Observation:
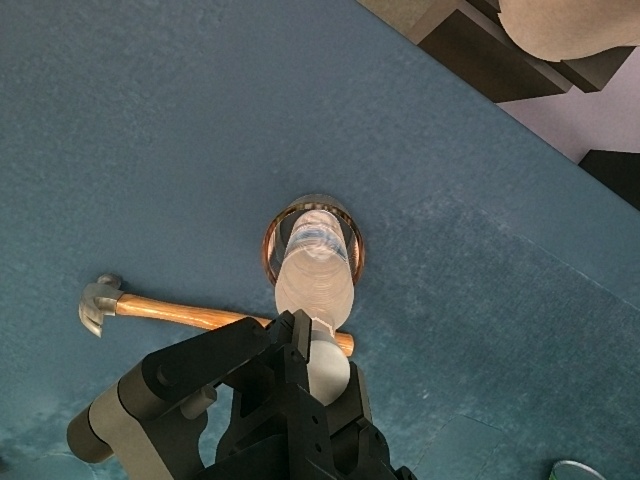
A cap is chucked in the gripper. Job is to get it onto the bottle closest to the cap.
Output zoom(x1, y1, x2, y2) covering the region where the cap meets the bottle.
zoom(240, 260, 390, 410)
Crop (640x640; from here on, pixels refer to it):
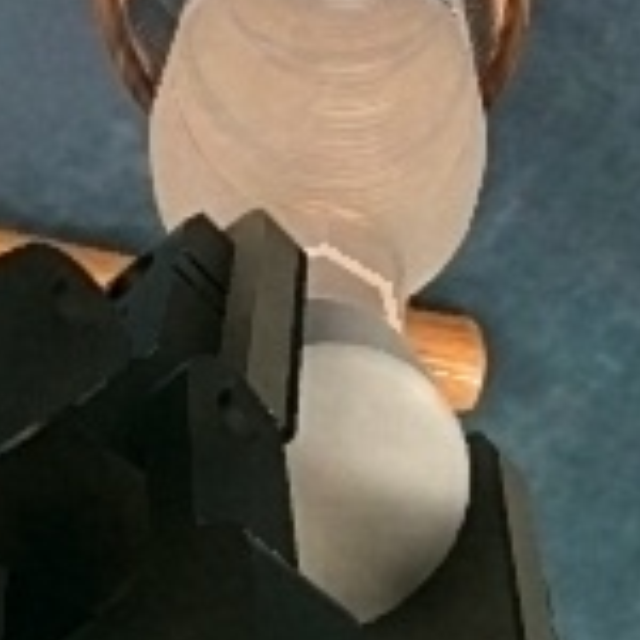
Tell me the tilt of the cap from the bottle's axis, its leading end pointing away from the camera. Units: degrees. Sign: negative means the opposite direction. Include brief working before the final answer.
Leading end at (299, 435)
10 mm back along its center line: (316, 476)
If it were straight, that would be at (296, 489)
The difference has a component of 12.2 px toward the camera
At about 8.73 px/mm, that's 12.2 / 8.73 = 1.4 mm
Its back end leans asin(1.4 / 10) = 8° that way, so its leading end points away from the camera
=> 8
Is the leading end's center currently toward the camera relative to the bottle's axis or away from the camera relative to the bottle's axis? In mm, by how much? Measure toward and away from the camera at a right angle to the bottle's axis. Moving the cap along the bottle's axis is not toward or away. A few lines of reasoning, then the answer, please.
Leading end at (299, 435), bottle at (308, 333)
Gap along the axis ≈ 34.5 mm
Pushed straight on, it lands at (309, 286)
Its miss has a component of 47.6 px toward the camera
Scale that way ≈ 7.22 px/mm
Offset = 47.6 / 7.22 = 6.6 mm
=> 6.6 mm toward
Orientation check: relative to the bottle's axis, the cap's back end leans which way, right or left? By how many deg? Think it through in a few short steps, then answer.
Leading end at (299, 435)
10 mm back along its center line: (316, 476)
If it were straight, that would be at (296, 489)
The difference has a component of 18.8 px right
At about 9.9 px/mm, that's 18.8 / 9.9 = 1.9 mm
Its back end leans asin(1.9 / 10) = 11° that way, so its leading end points left
=> 11 degrees right
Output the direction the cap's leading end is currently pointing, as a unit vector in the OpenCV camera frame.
[-0.19, -0.13, 0.97]
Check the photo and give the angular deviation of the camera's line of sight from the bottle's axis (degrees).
28
